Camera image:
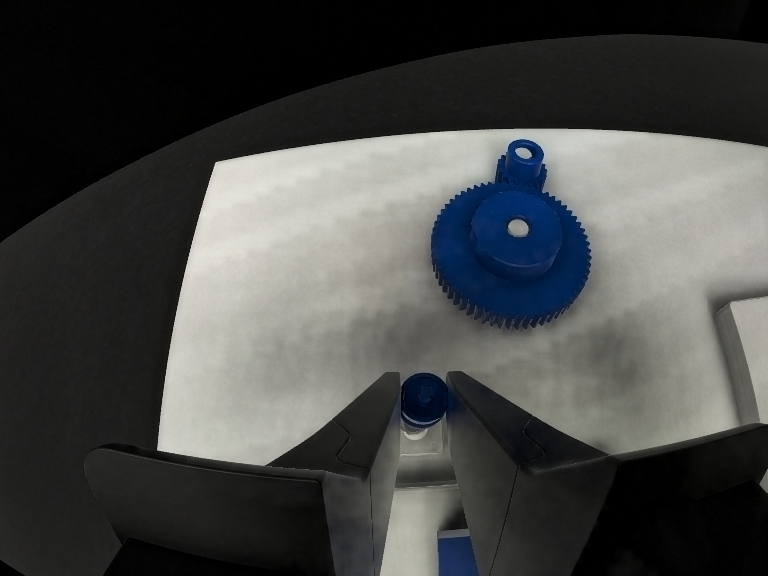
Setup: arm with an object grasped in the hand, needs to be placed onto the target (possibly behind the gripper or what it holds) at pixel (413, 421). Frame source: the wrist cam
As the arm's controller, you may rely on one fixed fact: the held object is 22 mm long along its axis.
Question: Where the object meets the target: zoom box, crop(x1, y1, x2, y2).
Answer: crop(360, 360, 470, 470)
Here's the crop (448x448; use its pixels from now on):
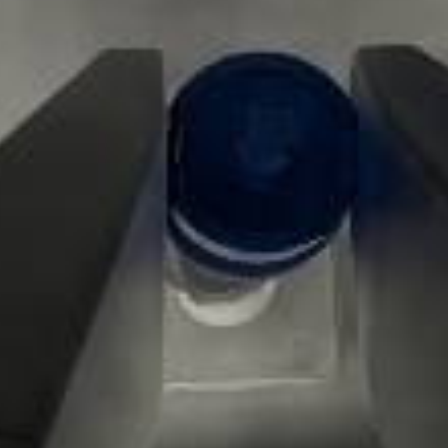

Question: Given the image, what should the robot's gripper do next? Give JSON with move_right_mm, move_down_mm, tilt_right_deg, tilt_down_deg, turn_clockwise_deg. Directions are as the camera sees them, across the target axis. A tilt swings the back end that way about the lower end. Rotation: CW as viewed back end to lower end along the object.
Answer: {"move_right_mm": -2.4, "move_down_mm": 4.3, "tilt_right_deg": -5, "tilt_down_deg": -2, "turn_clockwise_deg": 0}

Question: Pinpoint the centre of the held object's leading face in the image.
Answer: (248, 184)

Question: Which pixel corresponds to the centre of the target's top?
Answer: (217, 250)

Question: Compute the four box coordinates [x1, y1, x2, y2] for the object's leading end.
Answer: [148, 87, 347, 283]

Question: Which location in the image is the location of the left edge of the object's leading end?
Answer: (148, 186)

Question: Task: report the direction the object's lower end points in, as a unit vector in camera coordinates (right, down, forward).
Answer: [0.03, 0.43, 0.90]

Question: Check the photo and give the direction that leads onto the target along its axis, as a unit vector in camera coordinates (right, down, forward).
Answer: [0.11, 0.46, 0.88]

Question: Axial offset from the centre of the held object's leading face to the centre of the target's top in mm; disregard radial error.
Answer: Unclear from nearly end-on: about 0 to 13 mm. A look from the side would settle it.

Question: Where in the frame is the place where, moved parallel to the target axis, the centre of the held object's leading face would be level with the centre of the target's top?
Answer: (249, 191)

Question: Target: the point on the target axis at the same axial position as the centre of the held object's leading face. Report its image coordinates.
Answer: (215, 245)

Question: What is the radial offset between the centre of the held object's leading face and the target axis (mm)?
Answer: 4.9 mm
